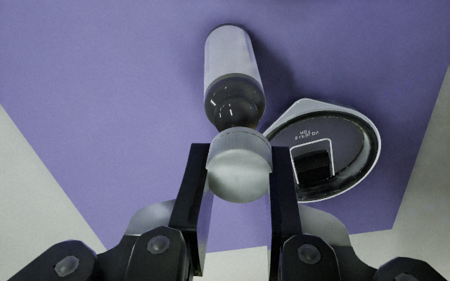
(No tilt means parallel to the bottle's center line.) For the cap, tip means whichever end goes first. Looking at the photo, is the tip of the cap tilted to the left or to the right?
To the right.
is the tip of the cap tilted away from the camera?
yes
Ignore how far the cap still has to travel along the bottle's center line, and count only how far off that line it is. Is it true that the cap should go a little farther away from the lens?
No
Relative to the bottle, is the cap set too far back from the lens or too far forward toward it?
Too far back from the lens, 4.5 mm.
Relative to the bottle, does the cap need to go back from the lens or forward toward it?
Forward toward the lens, 4.5 mm.
